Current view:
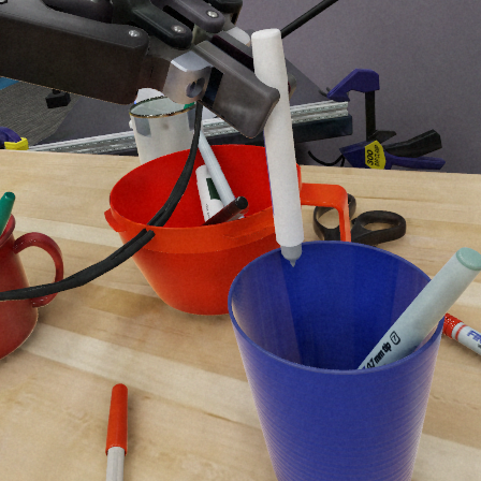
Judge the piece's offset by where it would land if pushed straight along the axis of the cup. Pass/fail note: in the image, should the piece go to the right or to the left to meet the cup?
To the right
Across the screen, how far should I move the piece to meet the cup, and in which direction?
14 mm to the right
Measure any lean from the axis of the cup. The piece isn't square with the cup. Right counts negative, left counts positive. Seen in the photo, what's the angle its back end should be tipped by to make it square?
-2°
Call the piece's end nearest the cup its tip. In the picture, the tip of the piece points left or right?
right
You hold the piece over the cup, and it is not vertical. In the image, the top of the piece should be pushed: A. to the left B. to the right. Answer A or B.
B
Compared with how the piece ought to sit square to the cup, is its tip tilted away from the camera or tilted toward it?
Away from the camera
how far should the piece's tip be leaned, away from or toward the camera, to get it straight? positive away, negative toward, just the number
-4°
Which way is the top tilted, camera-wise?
Toward the camera.
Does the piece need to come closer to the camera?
Yes.
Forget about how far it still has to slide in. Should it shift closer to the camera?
Yes
